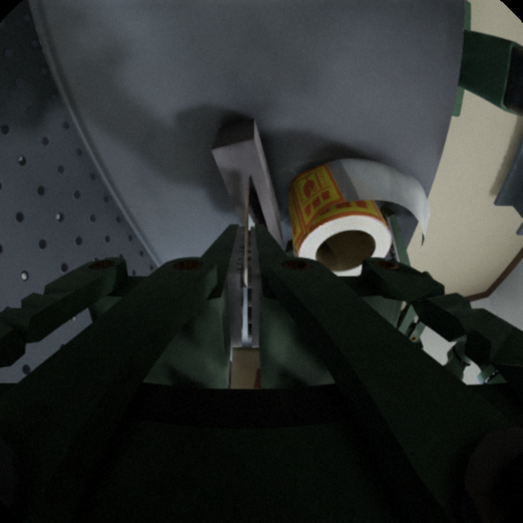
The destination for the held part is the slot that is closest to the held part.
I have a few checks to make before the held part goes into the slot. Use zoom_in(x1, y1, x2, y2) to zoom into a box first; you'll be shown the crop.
zoom_in(200, 160, 340, 300)
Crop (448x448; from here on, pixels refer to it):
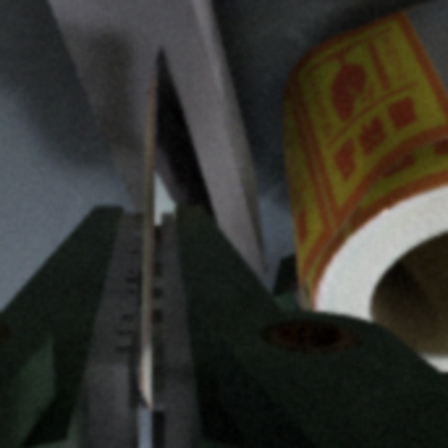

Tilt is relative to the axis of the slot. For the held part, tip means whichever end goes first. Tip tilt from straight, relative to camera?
6° toward the camera.

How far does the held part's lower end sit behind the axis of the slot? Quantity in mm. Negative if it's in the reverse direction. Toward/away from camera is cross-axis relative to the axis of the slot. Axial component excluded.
-1.6

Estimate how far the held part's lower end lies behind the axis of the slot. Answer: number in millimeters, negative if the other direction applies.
-1.6
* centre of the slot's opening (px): (175, 164)
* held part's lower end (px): (173, 167)
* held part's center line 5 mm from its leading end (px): (174, 186)
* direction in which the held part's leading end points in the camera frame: [-0.03, -0.84, 0.54]
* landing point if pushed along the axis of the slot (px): (173, 158)
